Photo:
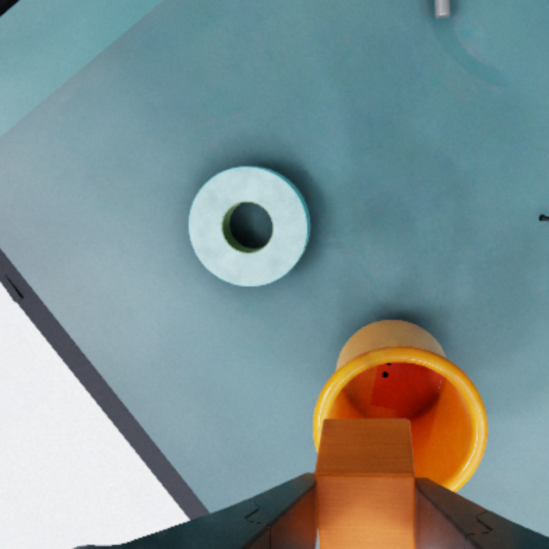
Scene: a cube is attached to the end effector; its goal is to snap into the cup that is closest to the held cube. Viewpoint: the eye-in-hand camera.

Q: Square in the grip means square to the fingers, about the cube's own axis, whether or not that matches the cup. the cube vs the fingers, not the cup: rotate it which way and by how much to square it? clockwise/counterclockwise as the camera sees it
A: clockwise, 2.9°
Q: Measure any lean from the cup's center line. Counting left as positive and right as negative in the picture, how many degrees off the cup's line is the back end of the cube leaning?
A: 2.0°
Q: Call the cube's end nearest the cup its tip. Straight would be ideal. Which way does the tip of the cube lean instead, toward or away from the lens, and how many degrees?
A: Toward the lens, 8.2°
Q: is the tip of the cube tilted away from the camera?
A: no
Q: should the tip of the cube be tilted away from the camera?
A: yes
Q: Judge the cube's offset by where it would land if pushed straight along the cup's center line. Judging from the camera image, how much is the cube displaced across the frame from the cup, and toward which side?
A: 11 mm toward the left
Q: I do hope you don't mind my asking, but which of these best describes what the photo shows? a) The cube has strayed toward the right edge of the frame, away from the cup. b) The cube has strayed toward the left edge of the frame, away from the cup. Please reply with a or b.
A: b
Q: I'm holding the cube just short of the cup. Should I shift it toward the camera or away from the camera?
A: I should shift it away from the camera.
